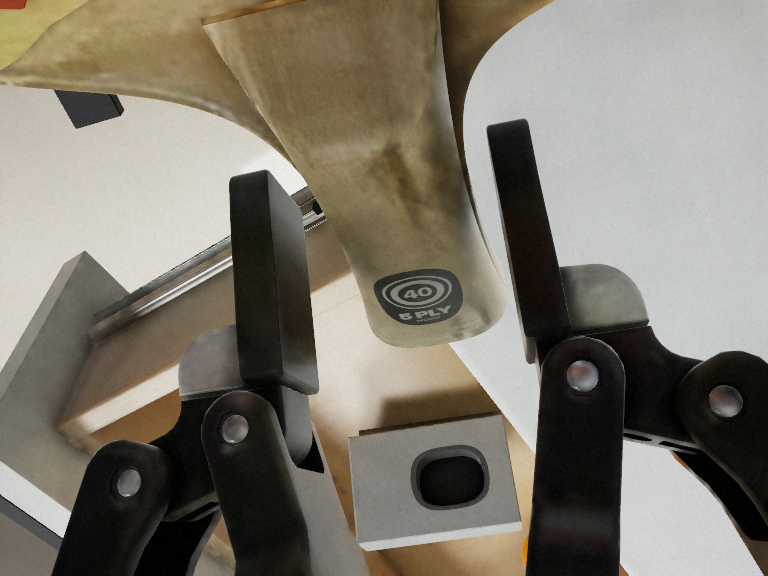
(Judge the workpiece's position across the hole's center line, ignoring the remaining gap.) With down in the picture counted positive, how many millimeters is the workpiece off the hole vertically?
16 mm
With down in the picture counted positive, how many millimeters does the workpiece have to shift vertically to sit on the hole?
-16 mm
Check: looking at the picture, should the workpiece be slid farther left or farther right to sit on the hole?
Farther left
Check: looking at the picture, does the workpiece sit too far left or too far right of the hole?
Too far right
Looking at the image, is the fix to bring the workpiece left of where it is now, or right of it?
The fix is to bring it left.
